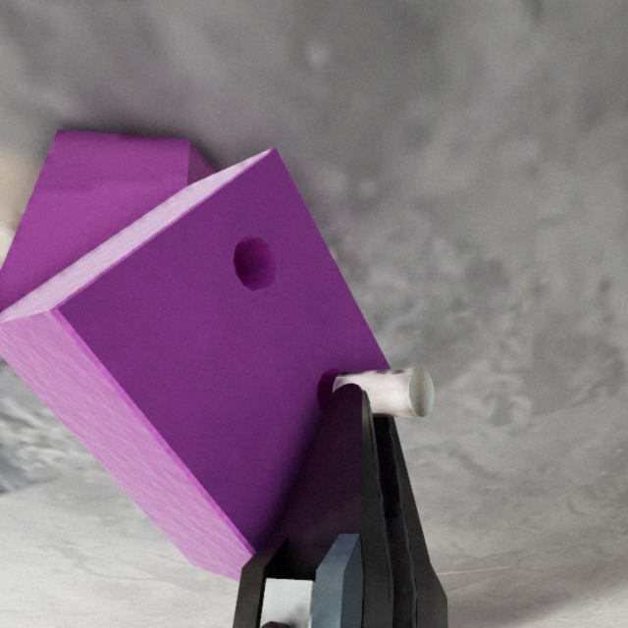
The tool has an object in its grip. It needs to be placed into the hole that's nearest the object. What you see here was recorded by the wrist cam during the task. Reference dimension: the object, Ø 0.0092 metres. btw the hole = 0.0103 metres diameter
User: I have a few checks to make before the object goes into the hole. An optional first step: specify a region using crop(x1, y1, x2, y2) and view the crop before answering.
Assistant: crop(280, 310, 460, 490)
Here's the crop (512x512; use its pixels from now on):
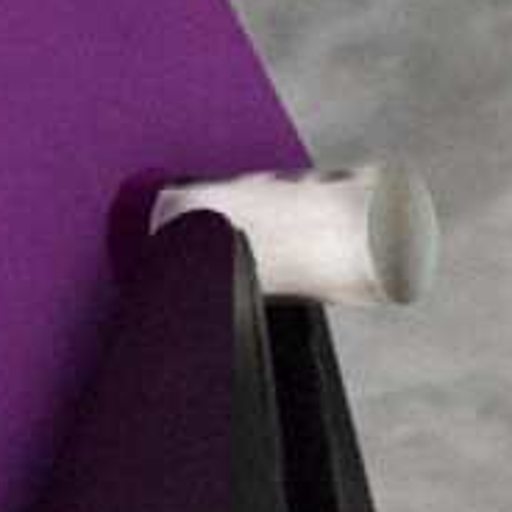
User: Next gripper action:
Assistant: Shift the object 2.4 mm towards the camera. Then slide it straight in.
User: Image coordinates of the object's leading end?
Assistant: x=189, y=238
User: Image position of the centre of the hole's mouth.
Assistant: x=152, y=238
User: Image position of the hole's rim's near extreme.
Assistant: x=105, y=238
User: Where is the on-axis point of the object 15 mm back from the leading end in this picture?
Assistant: x=367, y=235
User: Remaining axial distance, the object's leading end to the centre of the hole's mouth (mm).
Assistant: 1.6 mm
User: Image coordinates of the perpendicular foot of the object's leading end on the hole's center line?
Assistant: x=169, y=238
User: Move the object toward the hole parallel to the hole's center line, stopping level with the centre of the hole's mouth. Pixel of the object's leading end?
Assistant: x=173, y=238
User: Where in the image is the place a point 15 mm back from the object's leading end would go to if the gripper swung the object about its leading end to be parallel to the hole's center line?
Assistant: x=369, y=238
